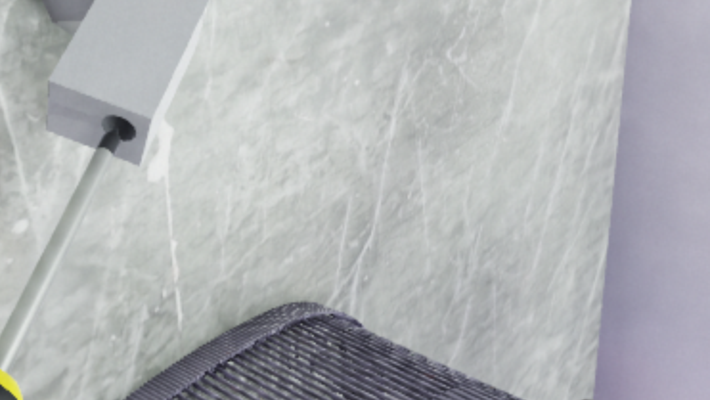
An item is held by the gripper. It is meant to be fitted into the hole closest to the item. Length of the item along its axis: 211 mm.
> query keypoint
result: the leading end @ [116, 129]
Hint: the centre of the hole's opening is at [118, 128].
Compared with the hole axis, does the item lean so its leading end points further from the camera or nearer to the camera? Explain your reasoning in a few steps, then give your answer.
If it were straight, the item would be seen about 54° from end-on
It's seen about 39° from end-on
Its tail end leans 54 - 39 = 15° nearer to the camera, so its leading end points further from the camera
Answer: further

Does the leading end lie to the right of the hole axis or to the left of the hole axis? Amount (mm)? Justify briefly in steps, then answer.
Leading end at [116, 129], hole at [118, 128]
Gap along the axis ≈ 0.8 mm
Pushed straight in, it lands at [117, 127]
Its miss has a component of 1.5 px to the left
Scale that way ≈ 3.13 px/mm
Offset = 1.5 / 3.13 = 0.5 mm
Answer: left, 0.5 mm
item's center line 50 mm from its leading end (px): [65, 233]
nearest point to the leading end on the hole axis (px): [117, 130]
